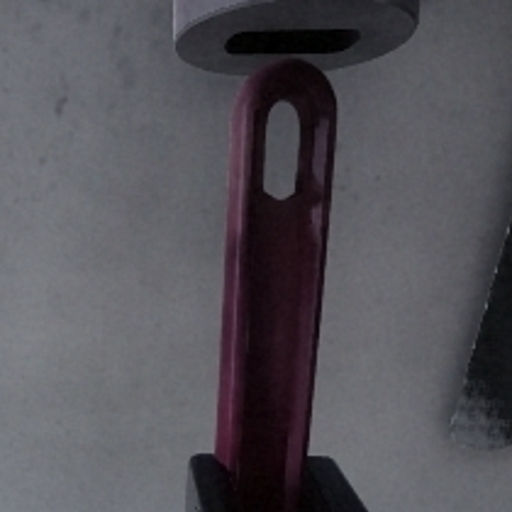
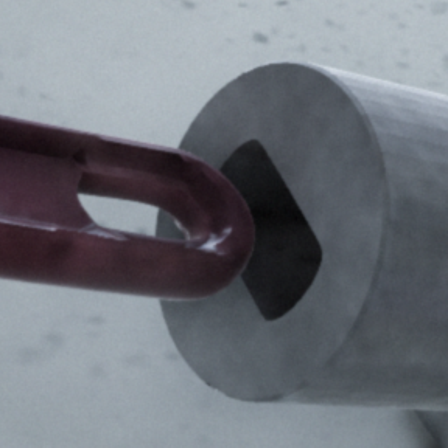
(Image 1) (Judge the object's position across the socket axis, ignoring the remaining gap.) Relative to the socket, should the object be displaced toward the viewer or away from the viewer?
Toward the viewer
